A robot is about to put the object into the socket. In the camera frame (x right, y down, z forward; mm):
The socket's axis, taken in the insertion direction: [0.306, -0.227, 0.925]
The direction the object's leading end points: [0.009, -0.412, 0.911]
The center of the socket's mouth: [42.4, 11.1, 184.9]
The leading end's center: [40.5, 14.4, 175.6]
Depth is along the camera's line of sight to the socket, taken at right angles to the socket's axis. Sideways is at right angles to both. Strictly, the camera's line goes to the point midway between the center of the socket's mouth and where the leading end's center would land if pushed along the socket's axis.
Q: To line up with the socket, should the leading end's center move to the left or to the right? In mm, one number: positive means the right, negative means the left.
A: -1.5

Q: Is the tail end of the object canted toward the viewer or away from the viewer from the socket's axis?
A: Away

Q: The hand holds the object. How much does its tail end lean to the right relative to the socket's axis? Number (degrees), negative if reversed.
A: 19

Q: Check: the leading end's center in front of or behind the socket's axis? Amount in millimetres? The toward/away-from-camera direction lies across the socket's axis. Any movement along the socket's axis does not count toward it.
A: Behind, 0.7 mm
